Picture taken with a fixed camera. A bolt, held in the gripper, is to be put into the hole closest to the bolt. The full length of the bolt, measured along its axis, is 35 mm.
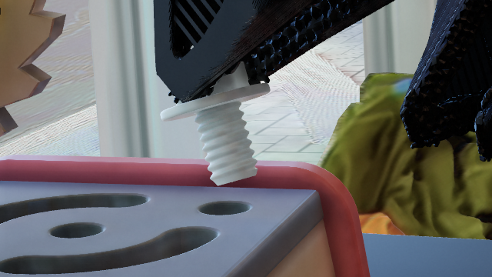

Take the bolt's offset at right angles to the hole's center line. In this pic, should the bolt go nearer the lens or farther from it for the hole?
Farther
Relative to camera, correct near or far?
Far
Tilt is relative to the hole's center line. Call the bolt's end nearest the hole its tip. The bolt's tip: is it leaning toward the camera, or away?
toward
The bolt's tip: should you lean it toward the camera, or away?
away
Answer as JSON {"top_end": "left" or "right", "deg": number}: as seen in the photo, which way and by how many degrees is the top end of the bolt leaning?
{"top_end": "left", "deg": 12}
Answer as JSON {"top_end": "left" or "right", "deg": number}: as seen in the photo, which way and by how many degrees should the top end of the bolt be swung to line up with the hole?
{"top_end": "right", "deg": 12}
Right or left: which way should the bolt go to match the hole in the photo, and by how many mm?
Left, 4.2 mm
